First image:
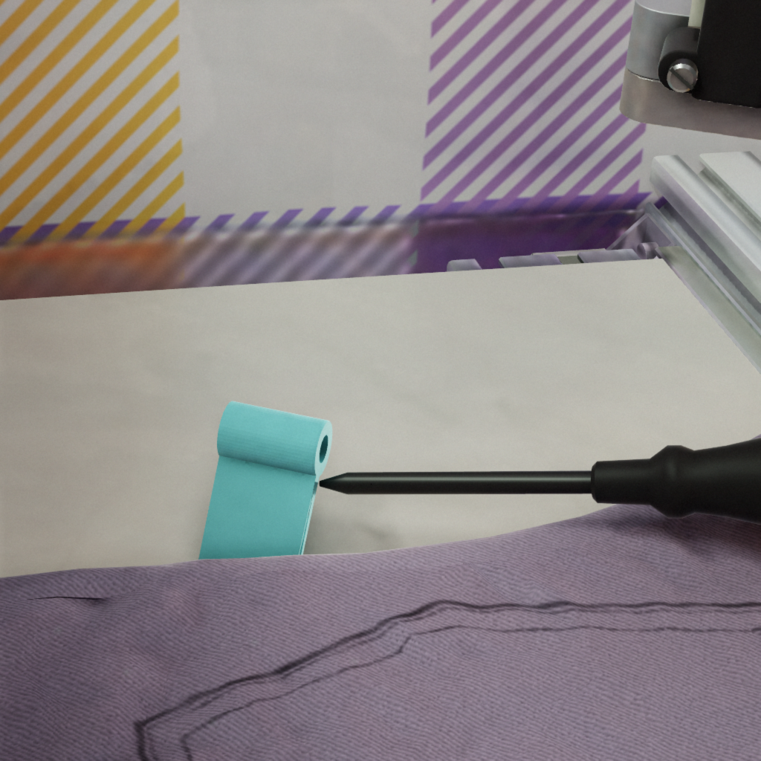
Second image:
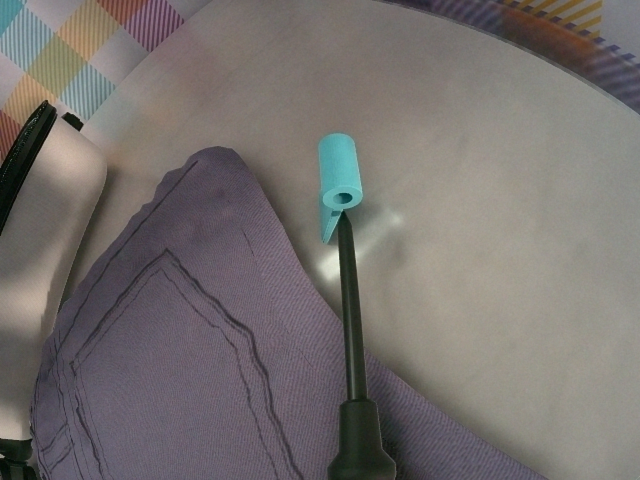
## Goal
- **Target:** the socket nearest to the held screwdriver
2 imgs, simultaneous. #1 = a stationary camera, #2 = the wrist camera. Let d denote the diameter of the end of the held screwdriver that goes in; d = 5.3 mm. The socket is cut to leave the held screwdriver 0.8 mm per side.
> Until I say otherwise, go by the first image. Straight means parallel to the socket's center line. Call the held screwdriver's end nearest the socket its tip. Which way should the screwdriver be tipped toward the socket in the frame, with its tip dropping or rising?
rising
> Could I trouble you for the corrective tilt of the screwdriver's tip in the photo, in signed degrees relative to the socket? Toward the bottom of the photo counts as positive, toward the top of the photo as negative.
-12°
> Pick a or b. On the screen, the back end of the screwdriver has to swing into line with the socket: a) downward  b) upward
a
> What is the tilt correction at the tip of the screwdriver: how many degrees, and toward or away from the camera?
4° toward the camera
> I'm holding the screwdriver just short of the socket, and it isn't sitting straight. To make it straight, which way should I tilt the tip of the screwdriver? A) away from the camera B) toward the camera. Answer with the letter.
B
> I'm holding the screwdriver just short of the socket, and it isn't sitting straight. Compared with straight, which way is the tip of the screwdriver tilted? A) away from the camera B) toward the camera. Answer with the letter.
A
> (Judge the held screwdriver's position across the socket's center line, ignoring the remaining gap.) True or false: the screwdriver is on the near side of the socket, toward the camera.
False
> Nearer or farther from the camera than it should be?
farther
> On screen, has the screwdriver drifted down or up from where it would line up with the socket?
Down
